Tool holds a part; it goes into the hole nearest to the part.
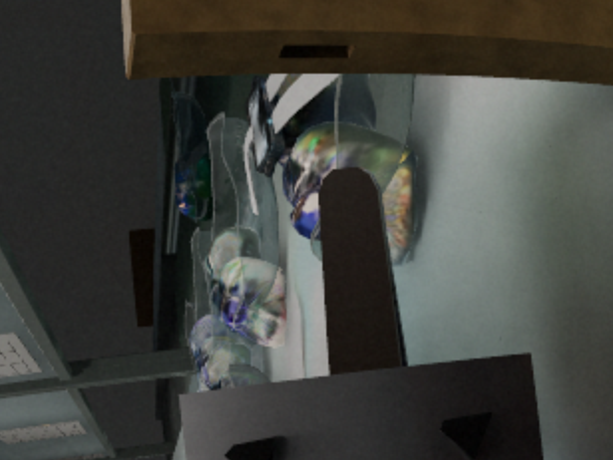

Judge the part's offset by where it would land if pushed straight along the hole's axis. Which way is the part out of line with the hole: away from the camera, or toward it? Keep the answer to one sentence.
It is out of line away from the camera.
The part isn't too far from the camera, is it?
Yes, it is.
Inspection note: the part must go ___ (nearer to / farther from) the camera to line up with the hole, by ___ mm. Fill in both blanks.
Nearer to, 8.3 mm
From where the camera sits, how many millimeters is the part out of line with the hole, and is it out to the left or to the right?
2.2 mm, to the right
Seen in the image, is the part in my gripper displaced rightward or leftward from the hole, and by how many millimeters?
Rightward, 2.2 mm
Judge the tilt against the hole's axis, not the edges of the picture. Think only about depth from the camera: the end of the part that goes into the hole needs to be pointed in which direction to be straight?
Away from the camera
